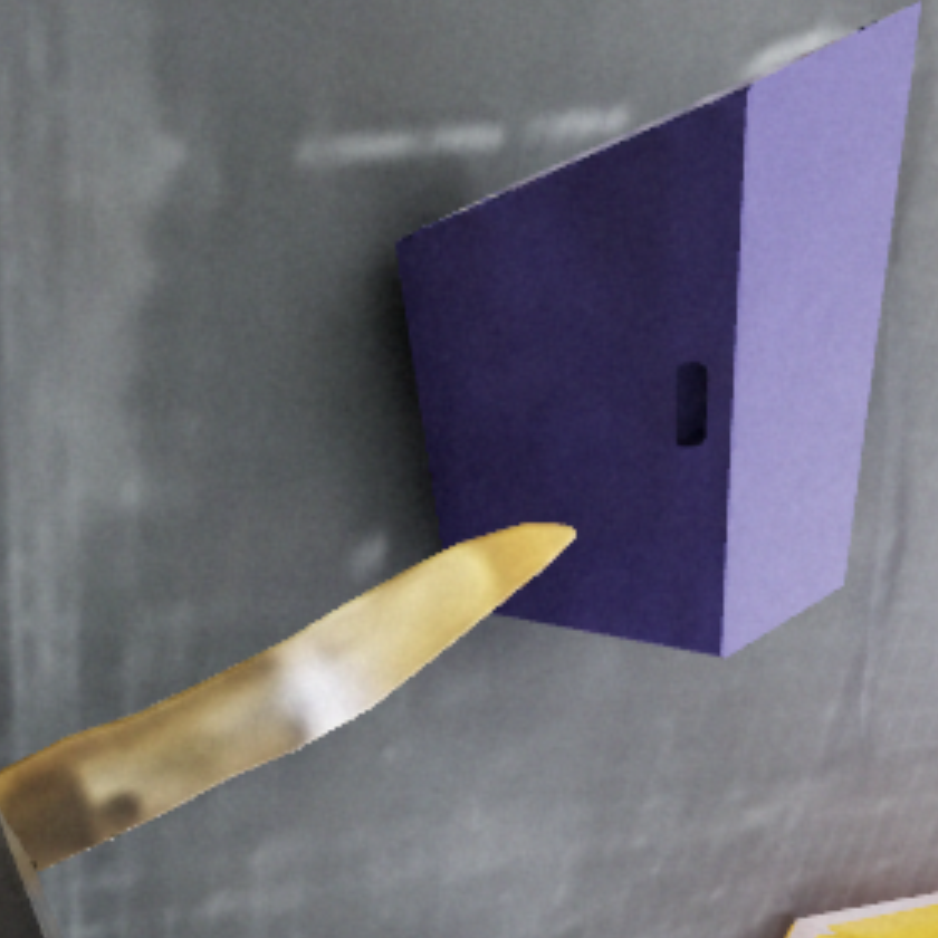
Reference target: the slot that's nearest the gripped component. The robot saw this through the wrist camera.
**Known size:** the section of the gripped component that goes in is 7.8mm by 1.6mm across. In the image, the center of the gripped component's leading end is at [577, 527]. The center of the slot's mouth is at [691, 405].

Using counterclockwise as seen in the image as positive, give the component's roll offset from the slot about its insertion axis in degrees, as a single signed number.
21

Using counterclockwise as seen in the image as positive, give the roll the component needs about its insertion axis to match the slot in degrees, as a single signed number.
-21

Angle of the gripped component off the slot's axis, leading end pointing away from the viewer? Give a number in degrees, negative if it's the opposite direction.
-10

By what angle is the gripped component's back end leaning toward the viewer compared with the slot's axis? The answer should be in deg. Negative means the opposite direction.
-10

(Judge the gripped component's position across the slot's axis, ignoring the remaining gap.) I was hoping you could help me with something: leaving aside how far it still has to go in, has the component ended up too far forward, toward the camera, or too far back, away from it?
forward

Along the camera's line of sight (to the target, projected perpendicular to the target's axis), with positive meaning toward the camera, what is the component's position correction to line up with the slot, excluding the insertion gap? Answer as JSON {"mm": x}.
{"mm": -6.3}

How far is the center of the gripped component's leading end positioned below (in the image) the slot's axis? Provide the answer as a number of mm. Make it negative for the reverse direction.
5.8

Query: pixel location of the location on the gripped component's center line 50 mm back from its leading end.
[168, 742]

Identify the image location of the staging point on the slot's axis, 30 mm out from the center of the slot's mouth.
[496, 513]

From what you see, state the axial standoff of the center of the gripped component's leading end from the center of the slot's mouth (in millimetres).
27.8 mm

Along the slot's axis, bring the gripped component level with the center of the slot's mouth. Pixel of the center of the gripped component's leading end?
[768, 418]

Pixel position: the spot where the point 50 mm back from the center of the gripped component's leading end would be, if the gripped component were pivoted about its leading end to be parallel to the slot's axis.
[187, 748]
